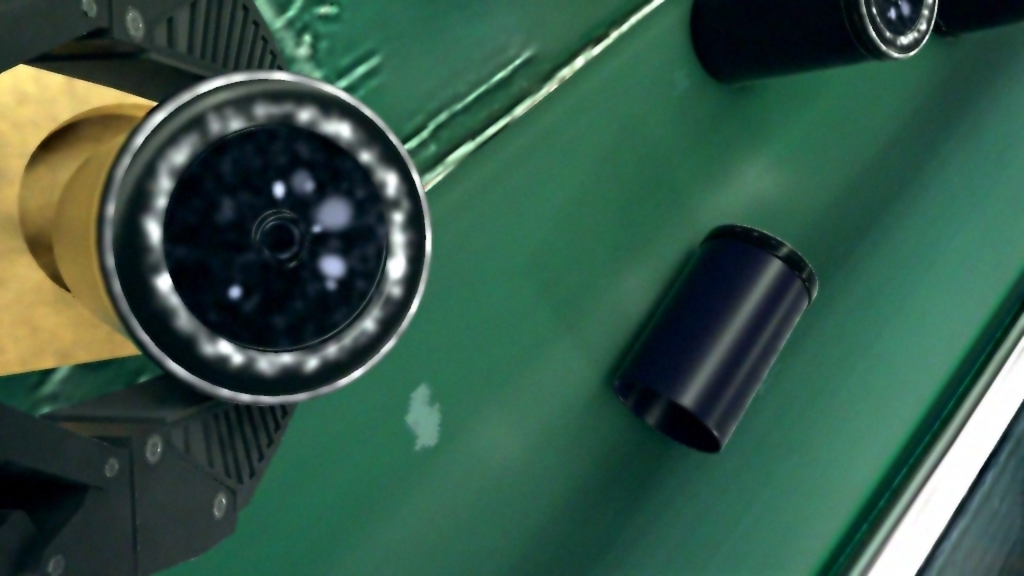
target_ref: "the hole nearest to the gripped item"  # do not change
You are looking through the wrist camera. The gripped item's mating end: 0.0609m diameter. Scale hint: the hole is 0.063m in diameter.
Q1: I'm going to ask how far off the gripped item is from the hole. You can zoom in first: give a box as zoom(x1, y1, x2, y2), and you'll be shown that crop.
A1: zoom(0, 0, 440, 440)
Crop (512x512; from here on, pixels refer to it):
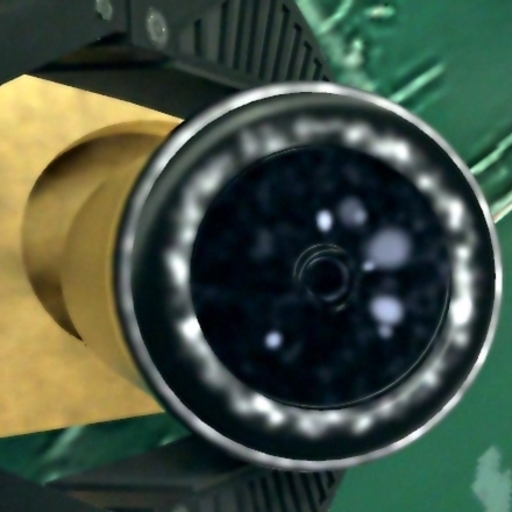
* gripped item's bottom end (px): (201, 275)
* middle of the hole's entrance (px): (164, 244)
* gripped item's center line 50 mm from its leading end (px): (254, 277)
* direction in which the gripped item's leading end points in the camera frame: [-0.57, -0.06, 0.82]
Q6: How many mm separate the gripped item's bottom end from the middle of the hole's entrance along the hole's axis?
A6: Unclear from nearly end-on: probably 0 to 23 mm. A side view would settle it.
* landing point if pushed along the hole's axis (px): (189, 274)
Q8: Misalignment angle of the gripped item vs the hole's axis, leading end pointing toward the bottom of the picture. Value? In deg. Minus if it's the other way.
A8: 0.7
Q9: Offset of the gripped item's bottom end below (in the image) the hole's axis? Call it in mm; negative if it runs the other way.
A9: 7.9
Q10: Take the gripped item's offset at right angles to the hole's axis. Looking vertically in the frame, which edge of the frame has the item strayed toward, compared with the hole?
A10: The bottom edge
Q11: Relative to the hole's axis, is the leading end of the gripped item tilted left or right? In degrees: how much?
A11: left, 0.7°
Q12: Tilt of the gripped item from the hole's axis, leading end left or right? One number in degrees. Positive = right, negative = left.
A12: -0.7
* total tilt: 1.0°
